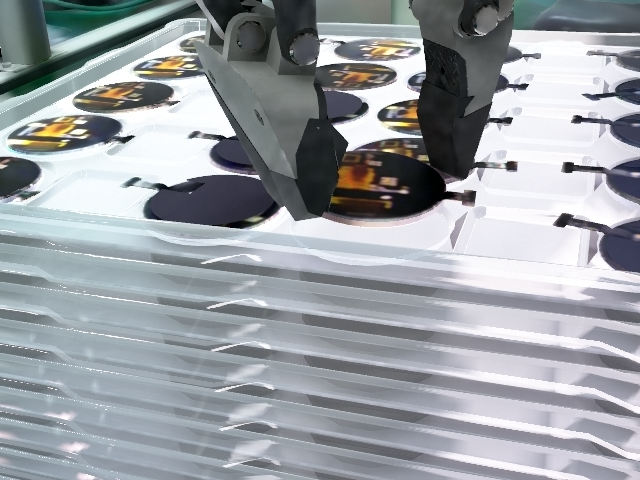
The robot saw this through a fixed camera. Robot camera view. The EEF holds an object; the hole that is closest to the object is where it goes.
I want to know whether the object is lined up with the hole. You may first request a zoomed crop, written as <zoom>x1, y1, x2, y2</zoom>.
<zoom>190, 30, 490, 330</zoom>
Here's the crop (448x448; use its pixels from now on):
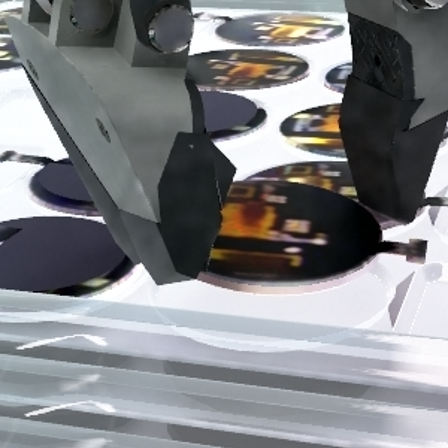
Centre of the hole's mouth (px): [270, 284]
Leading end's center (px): [269, 240]
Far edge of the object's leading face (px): [269, 191]
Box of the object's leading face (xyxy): [158, 191, 381, 297]
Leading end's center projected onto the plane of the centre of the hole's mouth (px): [270, 270]
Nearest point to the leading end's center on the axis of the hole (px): [270, 253]
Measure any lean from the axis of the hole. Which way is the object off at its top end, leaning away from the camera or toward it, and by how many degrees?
Toward the camera, 5°
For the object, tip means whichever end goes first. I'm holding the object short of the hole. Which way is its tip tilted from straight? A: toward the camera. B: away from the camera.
B
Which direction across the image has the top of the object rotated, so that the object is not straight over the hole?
Right
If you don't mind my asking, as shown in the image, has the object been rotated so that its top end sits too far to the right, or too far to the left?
Its top end sits 3° too far to the right.
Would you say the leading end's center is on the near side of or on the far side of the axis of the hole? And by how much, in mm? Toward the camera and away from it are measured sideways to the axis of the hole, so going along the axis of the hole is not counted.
6.7 mm to the far side
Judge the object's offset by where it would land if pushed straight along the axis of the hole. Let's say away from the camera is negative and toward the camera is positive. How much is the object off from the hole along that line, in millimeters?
-6.7 mm
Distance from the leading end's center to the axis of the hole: 6.7 mm
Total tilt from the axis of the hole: 6°
